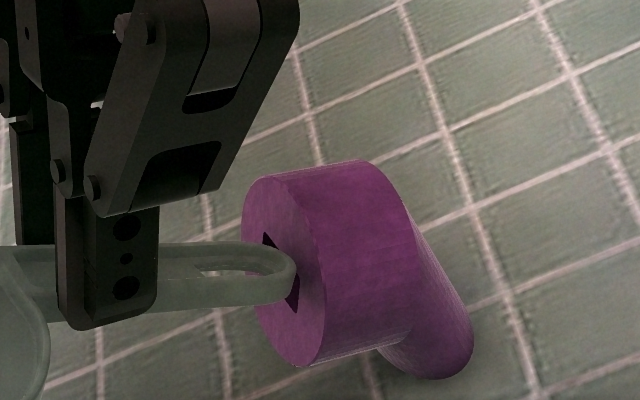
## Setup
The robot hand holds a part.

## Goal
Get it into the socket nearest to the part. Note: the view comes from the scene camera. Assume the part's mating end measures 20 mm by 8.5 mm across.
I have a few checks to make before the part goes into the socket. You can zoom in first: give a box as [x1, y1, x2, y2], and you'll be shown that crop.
[70, 90, 380, 400]
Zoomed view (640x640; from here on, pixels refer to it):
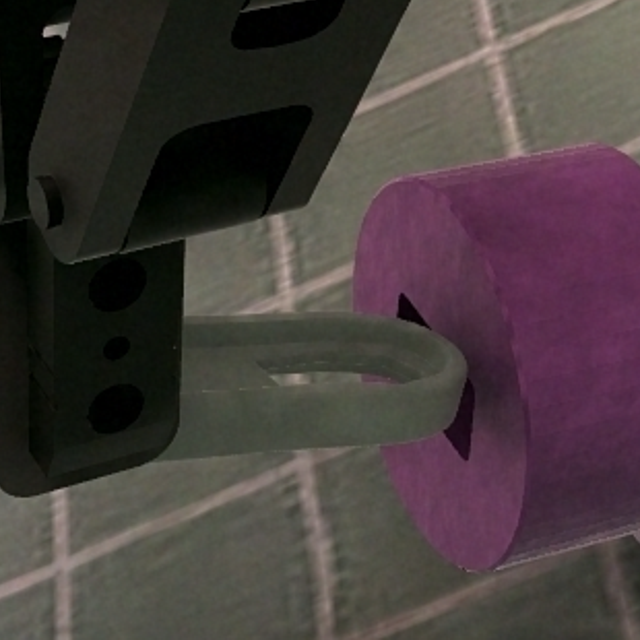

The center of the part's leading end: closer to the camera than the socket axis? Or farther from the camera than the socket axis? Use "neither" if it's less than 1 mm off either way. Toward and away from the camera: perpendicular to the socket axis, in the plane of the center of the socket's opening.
closer

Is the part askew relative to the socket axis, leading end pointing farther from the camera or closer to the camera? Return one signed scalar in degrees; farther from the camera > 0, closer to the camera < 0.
13

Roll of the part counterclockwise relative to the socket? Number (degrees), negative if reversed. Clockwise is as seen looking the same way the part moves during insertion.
2

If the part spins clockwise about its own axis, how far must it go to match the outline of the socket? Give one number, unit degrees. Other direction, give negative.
2

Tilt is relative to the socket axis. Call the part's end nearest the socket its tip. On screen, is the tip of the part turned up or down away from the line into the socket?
down

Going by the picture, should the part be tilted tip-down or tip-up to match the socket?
tip-up
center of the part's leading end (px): [453, 372]
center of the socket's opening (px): [433, 376]
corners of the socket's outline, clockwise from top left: [399, 287], [477, 389], [467, 466], [392, 363]
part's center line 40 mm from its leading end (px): [189, 388]
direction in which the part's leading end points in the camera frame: [0.79, -0.01, 0.61]
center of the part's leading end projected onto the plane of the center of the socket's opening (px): [461, 370]
